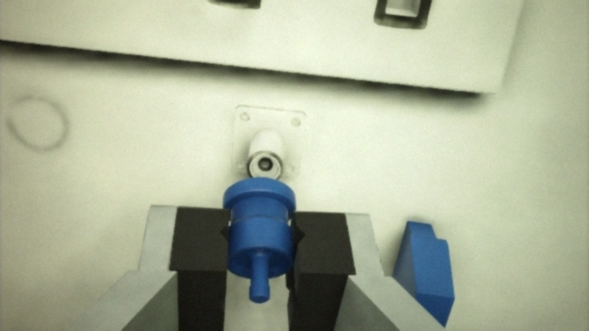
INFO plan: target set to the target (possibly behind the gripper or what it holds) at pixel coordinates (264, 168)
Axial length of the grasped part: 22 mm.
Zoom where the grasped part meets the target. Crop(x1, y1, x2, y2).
crop(170, 100, 380, 310)
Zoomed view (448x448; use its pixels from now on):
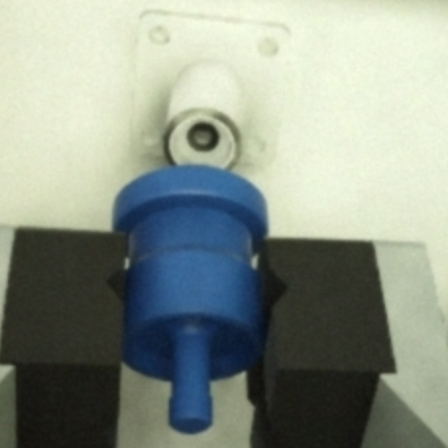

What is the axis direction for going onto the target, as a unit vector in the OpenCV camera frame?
[0.00, -0.41, 0.91]

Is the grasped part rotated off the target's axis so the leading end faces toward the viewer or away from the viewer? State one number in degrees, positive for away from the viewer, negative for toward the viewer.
-27

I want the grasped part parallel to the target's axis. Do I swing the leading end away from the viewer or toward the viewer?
away

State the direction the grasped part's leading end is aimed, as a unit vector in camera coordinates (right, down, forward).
[-0.04, -0.79, 0.61]

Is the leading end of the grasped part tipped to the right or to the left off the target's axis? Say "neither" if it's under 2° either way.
left

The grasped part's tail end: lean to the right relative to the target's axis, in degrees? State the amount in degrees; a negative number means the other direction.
+6

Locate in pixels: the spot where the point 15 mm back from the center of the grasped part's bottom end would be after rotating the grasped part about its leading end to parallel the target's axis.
(180, 289)

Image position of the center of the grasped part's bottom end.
(190, 207)

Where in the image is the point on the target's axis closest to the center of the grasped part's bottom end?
(194, 207)

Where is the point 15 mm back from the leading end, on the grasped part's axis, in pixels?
(190, 348)

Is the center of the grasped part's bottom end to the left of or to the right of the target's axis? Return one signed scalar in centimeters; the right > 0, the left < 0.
-0.04

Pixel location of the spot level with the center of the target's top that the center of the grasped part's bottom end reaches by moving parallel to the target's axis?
(198, 146)

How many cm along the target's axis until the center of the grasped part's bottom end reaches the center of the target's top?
1.41 cm

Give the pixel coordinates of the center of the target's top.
(202, 146)

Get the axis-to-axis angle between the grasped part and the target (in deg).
28

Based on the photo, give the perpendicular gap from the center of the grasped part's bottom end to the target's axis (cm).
0.04
